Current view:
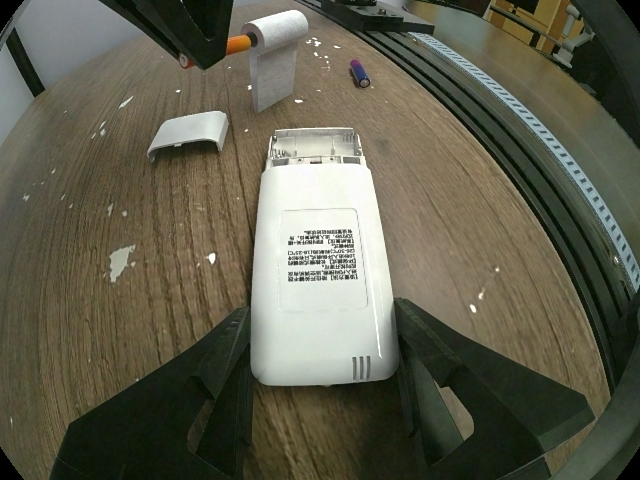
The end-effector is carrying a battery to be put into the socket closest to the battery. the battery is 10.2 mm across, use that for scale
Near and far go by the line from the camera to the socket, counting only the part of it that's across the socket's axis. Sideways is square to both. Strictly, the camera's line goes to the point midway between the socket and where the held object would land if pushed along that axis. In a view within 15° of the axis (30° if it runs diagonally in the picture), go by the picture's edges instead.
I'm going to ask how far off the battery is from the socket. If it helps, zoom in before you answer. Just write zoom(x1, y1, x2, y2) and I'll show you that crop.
zoom(200, 0, 300, 100)
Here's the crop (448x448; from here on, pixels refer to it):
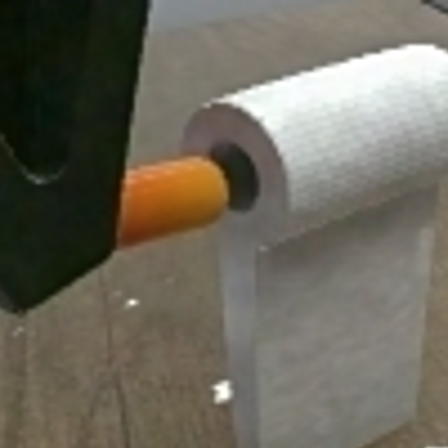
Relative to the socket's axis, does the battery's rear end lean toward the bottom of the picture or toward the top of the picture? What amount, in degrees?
7° up
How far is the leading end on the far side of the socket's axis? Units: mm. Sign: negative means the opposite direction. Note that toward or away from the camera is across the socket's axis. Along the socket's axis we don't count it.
0
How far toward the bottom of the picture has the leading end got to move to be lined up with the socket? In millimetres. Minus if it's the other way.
-1
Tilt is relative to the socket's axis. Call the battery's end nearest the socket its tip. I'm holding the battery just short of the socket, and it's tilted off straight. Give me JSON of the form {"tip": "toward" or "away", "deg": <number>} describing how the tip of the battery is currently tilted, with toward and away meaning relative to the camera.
{"tip": "away", "deg": 10}
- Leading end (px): [202, 192]
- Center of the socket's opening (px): [232, 176]
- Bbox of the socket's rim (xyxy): [206, 141, 259, 212]
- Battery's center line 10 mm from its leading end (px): [146, 205]
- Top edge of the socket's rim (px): [218, 142]
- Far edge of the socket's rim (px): [210, 185]
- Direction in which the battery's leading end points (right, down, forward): [0.51, -0.64, 0.57]
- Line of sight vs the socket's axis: 54°
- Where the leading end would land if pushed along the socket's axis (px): [232, 181]
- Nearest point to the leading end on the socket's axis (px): [202, 188]
